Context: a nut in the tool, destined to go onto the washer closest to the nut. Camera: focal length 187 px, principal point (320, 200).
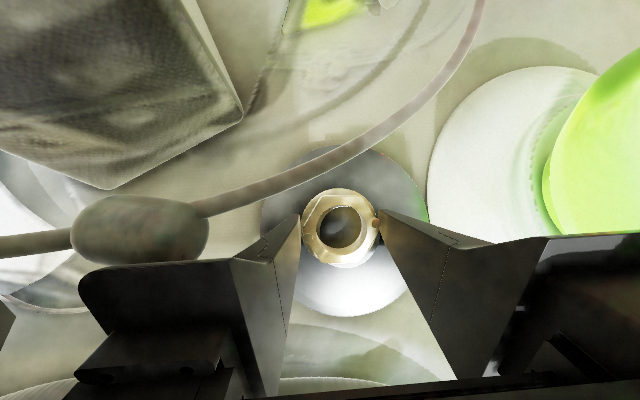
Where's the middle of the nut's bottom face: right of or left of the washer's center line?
Left
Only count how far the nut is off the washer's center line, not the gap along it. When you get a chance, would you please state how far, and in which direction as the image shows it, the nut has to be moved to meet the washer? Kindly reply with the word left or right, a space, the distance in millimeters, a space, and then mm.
right 5.1 mm
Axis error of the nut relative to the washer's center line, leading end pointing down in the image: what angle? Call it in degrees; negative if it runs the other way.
-10
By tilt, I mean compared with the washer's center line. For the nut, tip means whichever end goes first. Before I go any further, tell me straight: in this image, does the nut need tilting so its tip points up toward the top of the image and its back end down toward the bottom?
No
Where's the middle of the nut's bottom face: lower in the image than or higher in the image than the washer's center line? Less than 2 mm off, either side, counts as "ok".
Higher
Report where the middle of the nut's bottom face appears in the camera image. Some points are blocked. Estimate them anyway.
(338, 225)
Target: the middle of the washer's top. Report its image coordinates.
(345, 232)
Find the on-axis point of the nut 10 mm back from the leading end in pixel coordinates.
(341, 229)
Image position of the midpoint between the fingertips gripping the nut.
(335, 220)
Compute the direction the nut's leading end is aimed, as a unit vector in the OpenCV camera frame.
[-0.05, -0.09, 0.99]
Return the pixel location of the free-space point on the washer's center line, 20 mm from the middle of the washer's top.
(352, 235)
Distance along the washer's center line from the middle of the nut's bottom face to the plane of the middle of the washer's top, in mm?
Can't tell exactly when looking along the axis: roughly 0 to 7 mm. A side view would help.
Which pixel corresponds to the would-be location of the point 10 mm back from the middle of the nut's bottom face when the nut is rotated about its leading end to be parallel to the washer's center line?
(341, 226)
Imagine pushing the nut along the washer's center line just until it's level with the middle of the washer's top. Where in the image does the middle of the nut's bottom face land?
(337, 225)
